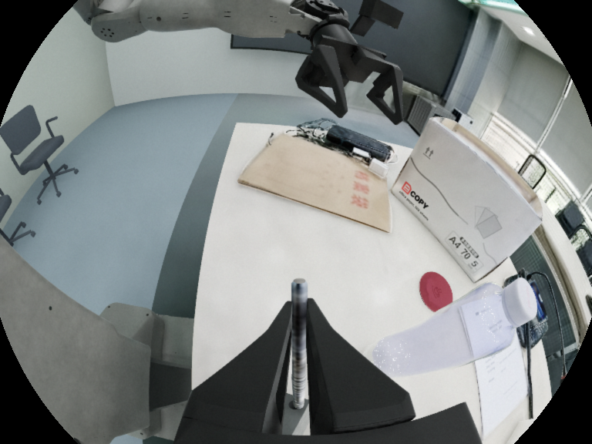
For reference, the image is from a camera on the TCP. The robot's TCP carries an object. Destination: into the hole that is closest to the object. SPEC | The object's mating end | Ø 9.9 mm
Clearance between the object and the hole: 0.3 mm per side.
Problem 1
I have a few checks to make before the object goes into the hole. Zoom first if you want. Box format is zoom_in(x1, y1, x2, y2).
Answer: zoom_in(250, 344, 350, 444)
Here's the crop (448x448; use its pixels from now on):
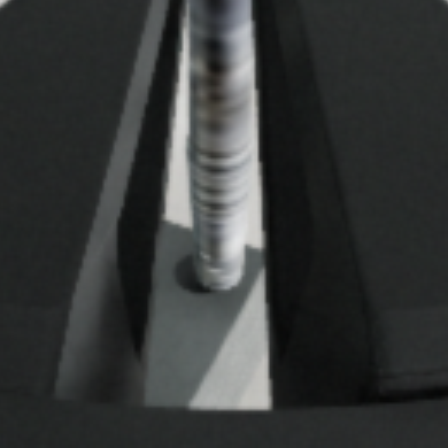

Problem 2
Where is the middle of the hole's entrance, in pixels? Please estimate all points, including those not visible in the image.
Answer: (201, 272)

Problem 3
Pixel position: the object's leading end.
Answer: (218, 275)

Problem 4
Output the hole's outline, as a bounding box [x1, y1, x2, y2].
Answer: [173, 252, 228, 293]

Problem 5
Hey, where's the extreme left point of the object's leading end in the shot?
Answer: (196, 276)

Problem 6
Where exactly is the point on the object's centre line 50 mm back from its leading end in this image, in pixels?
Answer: (220, 136)

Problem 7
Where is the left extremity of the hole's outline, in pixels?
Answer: (173, 273)

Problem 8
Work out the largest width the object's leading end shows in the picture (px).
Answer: 45 px

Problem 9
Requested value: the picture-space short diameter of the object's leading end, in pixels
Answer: 35 px

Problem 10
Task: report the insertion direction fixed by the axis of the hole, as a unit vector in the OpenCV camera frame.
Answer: [0.03, 0.98, 0.19]

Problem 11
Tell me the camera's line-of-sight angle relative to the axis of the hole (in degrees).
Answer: 30.2°

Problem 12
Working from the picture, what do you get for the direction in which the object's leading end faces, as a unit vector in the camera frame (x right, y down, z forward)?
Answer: [0.00, 0.97, 0.23]

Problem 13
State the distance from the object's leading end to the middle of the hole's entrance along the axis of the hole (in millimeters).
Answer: 6.3 mm

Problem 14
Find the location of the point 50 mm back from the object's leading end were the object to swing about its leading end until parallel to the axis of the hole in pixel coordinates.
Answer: (210, 127)

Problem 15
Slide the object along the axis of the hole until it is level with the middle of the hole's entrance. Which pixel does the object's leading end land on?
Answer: (219, 289)

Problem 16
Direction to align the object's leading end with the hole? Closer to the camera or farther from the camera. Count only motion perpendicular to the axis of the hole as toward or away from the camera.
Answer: Farther

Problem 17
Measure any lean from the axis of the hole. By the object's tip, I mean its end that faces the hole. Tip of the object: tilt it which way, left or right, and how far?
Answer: 1.5° to the right

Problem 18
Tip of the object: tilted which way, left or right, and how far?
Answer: 1.5° to the left

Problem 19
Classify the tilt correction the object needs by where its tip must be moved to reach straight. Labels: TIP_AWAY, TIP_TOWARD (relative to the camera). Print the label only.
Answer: TIP_TOWARD

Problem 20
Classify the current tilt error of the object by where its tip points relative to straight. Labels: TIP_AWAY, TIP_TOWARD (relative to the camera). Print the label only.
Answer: TIP_AWAY

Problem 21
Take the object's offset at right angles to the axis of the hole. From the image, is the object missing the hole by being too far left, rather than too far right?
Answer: No

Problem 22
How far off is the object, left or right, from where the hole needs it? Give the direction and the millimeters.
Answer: 3.4 mm right
